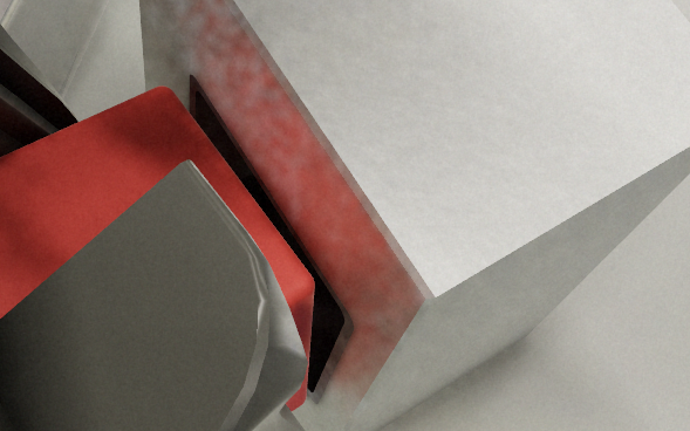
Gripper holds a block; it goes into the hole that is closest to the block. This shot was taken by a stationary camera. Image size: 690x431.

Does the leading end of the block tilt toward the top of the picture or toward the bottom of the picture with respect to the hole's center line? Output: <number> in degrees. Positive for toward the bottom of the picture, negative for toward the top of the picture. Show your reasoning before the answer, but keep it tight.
Leading end at [243, 250]
10 mm back along its center line: [179, 285]
If it were straight, that would be at [178, 284]
The difference has a component of 1.0 px toward the bottom of the picture
At about 7.45 px/mm, that's 1.0 / 7.45 = 0.1 mm
Its tail end leans asin(0.1 / 10) = 1° that way, so its leading end points toward the top of the picture
Answer: -1

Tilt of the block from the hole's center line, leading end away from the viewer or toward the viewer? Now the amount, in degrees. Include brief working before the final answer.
If it were straight, the block would be seen about 77° from end-on
It's seen about 76° from end-on
Its tail end leans 77 - 76 = 1° toward the viewer, so its leading end points away from the viewer
Answer: Away, 1°

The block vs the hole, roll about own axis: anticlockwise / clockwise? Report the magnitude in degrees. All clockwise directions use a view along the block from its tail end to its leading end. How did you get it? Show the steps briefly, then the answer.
Across its leading end, its midline runs from [177, 159] to [315, 349]
Matched to the hole, that would run from [177, 149] to [313, 357]
So it's rolled about 9° anticlockwise
Answer: Anticlockwise, 9°

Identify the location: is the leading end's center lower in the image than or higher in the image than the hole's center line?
Higher

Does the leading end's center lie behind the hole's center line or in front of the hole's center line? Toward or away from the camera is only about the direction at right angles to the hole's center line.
In front

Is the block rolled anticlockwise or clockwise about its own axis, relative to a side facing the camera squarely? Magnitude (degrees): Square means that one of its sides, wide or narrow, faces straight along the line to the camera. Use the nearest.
Anticlockwise, 27°

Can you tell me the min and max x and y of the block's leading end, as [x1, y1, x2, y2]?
[166, 76, 321, 402]

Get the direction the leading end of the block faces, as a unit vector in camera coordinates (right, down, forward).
[0.80, -0.45, 0.40]

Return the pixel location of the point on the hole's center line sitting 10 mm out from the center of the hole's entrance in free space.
[196, 287]

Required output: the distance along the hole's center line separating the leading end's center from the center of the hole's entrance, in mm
2.6 mm

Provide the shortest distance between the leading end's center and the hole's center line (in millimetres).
4.0 mm
